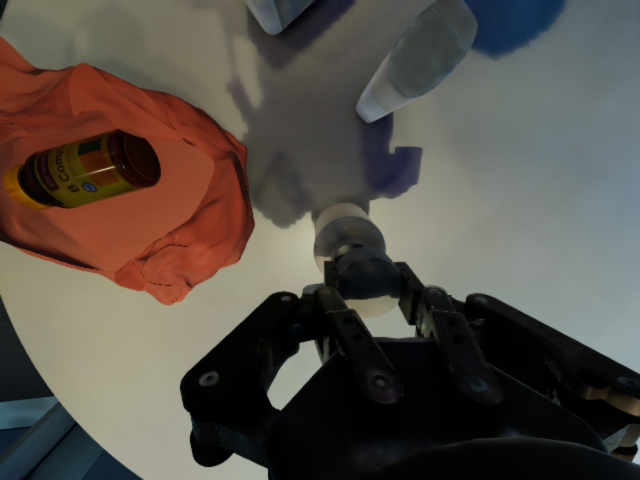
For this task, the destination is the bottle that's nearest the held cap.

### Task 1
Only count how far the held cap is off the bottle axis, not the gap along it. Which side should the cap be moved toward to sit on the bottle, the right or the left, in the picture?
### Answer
left
